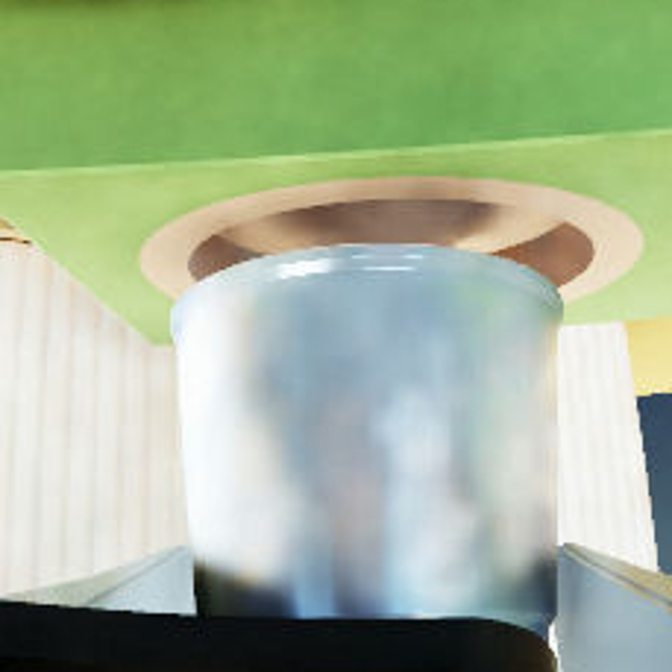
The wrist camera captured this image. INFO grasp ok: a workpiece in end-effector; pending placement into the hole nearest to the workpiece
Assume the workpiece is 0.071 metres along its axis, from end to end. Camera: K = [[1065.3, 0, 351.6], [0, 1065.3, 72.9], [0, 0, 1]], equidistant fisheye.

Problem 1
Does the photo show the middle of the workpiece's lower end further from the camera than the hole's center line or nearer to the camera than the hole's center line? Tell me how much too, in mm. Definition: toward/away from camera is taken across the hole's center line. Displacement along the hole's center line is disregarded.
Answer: nearer, 3.5 mm

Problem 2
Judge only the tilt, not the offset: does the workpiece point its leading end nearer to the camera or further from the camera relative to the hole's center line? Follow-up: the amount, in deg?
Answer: further, 6.2°

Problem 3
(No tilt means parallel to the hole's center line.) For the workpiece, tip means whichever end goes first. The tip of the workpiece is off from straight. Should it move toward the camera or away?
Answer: toward
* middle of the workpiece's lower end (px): (366, 321)
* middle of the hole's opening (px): (391, 270)
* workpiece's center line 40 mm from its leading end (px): (374, 554)
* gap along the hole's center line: 10.2 mm
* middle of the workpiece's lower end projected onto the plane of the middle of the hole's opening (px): (365, 265)
